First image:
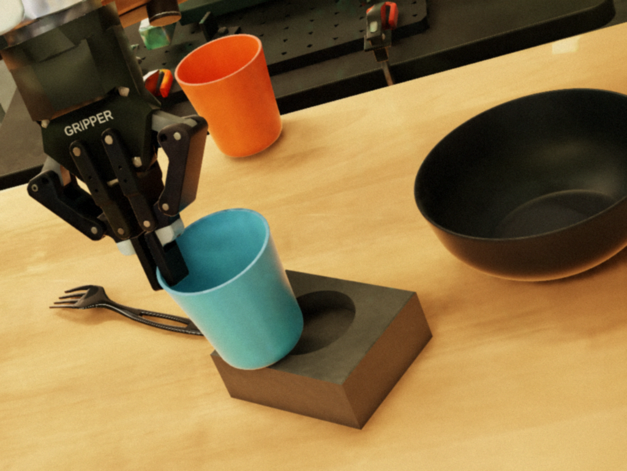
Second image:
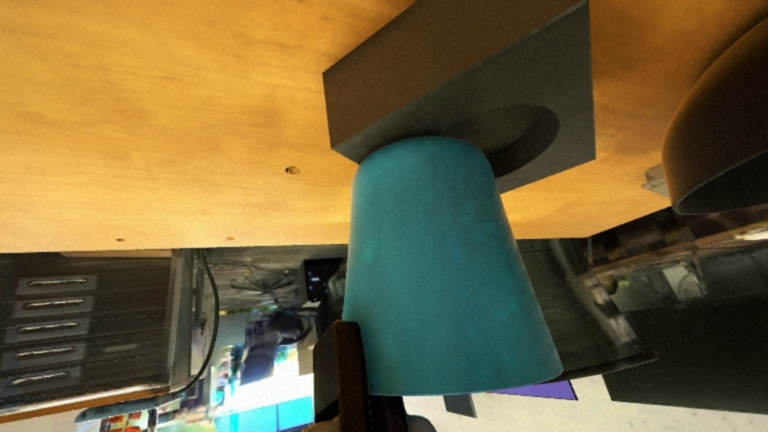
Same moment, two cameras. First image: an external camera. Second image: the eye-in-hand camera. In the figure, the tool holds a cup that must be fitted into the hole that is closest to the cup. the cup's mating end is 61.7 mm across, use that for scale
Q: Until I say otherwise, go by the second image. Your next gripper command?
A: Swing the cup's tail end 5° to the right, pivoting on its leading end. Shift the cup 29.8 mm to the right and 11.0 mm away from the viewer. Then slide it straight in.
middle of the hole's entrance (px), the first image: (309, 322)
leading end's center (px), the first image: (265, 340)
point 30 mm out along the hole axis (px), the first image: (294, 287)
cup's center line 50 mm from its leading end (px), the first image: (233, 287)
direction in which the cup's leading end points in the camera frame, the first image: [0.38, 0.72, 0.59]
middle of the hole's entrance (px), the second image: (484, 153)
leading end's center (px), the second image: (418, 167)
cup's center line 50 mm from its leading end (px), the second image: (432, 279)
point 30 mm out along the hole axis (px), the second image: (503, 213)
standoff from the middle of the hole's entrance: 2.8 mm
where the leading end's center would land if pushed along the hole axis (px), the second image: (417, 162)
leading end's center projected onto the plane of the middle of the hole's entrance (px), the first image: (266, 343)
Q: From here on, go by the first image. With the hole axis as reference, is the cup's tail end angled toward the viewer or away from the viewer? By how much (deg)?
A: toward, 3°
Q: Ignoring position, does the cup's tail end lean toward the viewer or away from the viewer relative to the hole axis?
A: toward
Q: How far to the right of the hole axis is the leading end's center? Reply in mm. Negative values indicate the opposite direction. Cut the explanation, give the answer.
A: -31.7
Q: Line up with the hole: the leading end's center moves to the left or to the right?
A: right
